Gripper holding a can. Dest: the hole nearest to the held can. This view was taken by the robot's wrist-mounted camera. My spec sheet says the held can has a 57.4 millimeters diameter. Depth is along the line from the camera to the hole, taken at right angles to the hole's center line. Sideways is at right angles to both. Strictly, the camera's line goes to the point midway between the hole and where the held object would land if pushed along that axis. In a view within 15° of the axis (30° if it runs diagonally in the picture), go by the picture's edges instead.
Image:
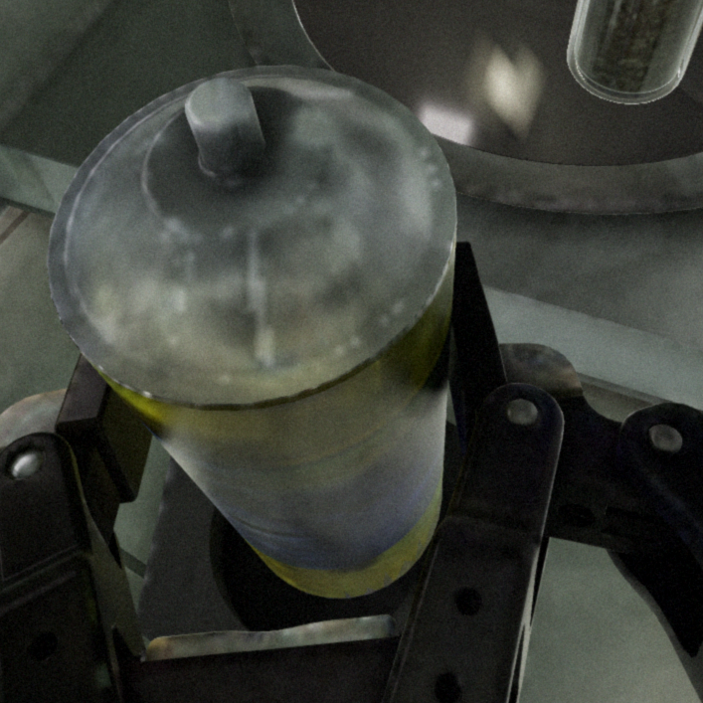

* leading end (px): (343, 489)
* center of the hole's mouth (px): (317, 527)
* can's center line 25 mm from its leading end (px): (335, 463)
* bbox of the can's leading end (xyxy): [246, 396, 441, 598]
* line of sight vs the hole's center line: 15°
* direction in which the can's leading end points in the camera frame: [0.04, 0.59, 0.81]
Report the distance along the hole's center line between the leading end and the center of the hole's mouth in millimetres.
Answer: Unclear from nearly end-on: probably 0 to 17 mm. A side view would help.
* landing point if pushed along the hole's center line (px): (344, 493)
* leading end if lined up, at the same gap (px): (316, 524)
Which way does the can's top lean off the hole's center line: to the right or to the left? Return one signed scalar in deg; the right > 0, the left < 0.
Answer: -1
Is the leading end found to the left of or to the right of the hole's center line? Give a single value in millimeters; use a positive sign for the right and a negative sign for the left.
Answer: +10.3
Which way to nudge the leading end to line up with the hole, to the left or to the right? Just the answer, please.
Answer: left
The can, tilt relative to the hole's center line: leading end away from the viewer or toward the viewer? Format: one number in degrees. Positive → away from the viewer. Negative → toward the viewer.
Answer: 0
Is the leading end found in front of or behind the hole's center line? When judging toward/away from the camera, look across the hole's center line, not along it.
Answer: behind
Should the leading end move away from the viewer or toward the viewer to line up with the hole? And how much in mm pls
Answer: 6.3 mm toward
